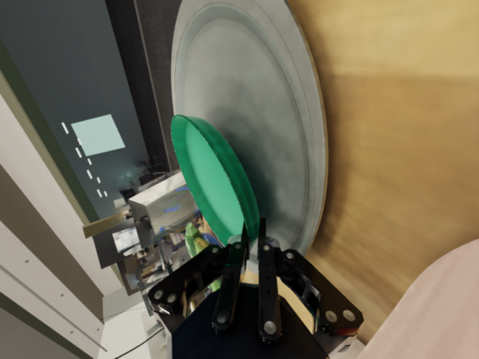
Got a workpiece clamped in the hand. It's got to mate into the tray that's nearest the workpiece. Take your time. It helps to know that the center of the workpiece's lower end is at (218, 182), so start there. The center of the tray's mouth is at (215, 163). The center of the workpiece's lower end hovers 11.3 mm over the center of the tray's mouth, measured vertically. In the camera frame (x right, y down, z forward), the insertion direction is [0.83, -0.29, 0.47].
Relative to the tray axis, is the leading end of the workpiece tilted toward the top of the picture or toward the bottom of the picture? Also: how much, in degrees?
up, 7 deg
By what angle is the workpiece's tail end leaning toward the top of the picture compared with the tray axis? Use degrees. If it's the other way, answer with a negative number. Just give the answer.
-7
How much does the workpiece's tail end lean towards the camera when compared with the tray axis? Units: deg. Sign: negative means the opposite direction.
-3
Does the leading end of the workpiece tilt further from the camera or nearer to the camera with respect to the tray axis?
nearer
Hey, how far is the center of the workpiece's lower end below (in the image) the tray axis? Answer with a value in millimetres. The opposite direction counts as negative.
27
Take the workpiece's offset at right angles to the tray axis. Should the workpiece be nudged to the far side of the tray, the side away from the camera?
Yes
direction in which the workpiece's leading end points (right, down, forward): [0.81, -0.41, 0.42]
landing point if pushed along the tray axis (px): (225, 180)
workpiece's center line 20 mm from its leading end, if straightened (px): (204, 187)
